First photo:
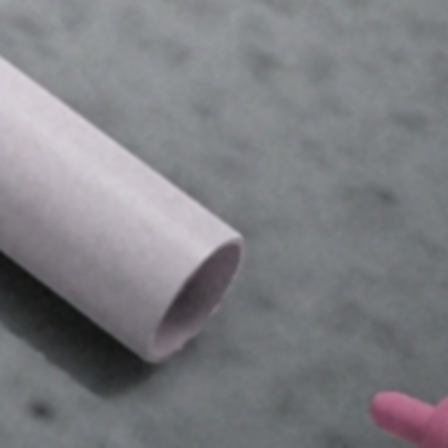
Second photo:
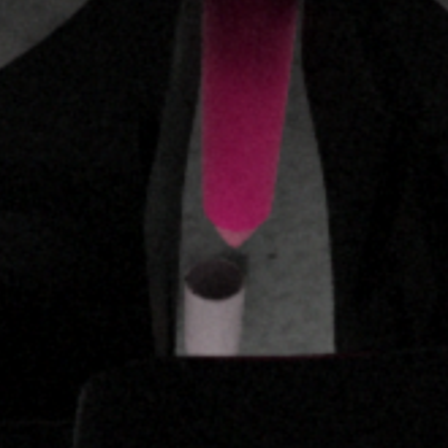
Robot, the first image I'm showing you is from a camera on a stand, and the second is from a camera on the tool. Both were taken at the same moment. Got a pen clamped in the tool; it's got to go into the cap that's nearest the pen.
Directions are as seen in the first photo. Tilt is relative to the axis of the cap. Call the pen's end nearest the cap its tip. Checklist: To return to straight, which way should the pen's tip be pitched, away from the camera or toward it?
The tip should be pitched 7° toward the camera.

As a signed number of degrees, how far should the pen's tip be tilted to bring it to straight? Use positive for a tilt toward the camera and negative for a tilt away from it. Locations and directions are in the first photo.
+7°

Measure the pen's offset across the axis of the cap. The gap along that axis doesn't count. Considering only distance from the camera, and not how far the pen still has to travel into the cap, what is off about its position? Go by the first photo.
It is too close to the camera

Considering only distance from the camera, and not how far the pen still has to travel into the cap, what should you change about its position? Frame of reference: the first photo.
Move it farther from the camera

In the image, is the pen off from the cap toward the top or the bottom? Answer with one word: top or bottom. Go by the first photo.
top

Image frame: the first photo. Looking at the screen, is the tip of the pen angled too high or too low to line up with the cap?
Too low

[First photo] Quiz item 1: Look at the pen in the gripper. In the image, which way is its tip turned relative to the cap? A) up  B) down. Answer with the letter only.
B
